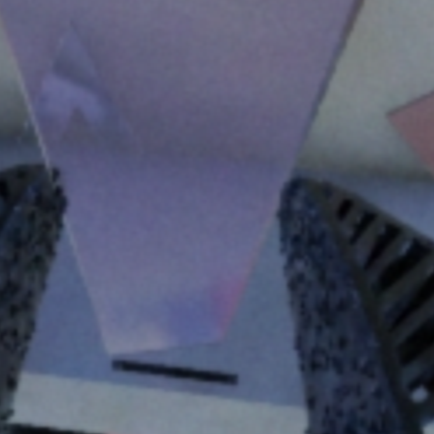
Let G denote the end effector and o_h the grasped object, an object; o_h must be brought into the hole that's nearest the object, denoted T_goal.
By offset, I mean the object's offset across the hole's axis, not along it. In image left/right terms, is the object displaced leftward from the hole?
Yes
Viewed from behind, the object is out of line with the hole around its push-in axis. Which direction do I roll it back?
Clockwise
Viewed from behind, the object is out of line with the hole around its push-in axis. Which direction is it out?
Counterclockwise
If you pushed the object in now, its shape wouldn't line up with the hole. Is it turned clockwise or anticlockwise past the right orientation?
It's turned anticlockwise past it.
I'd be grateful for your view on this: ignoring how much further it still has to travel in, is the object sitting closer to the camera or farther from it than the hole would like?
farther
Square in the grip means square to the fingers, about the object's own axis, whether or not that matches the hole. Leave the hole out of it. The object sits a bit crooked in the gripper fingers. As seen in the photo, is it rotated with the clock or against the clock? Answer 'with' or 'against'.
against
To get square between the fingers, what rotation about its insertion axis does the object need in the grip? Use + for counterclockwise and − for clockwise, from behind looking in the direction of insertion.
-11°
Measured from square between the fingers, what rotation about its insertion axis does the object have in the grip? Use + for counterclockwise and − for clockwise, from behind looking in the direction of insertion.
11°
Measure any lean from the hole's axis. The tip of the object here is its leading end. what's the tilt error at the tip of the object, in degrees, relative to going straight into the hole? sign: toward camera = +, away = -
-11°
